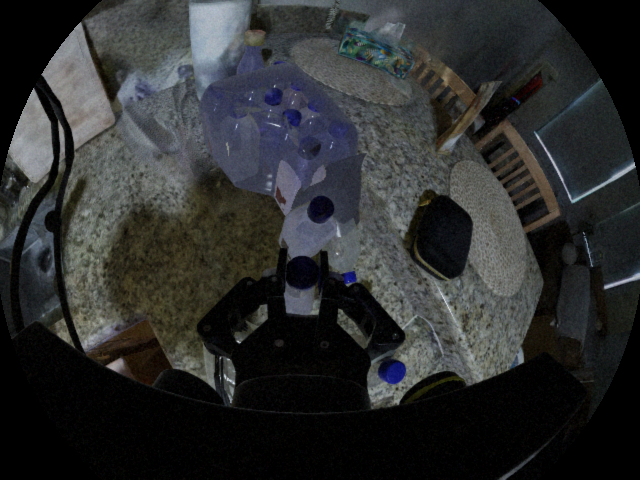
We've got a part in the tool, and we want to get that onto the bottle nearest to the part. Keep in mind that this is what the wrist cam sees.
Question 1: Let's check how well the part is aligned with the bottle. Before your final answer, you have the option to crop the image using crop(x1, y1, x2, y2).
crop(250, 230, 350, 330)
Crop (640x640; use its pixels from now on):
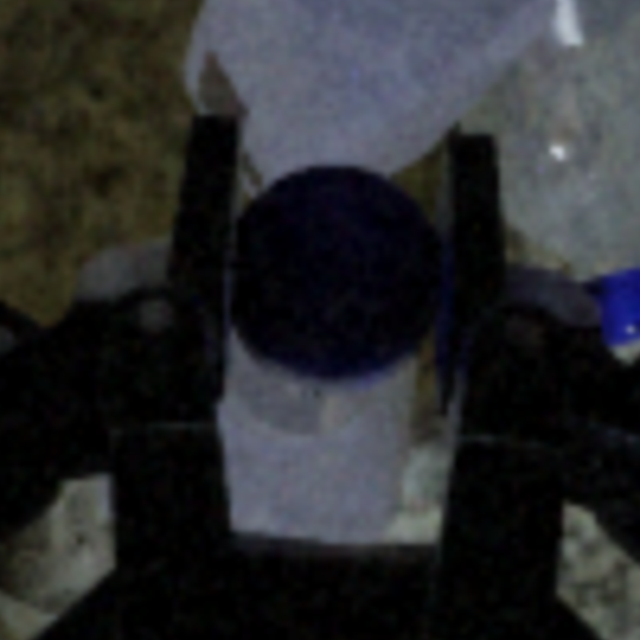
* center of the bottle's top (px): [305, 355]
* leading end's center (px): [332, 292]
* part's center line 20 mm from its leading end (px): [334, 267]
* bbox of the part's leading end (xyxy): [228, 191, 436, 396]
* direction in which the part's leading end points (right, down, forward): [-0.09, 0.32, 0.94]
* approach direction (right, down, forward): [-0.26, 0.30, 0.92]
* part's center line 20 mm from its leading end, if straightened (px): [359, 270]
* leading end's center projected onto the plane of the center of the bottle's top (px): [307, 313]

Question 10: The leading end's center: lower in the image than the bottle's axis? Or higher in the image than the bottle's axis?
higher

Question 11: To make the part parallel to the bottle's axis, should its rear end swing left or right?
right
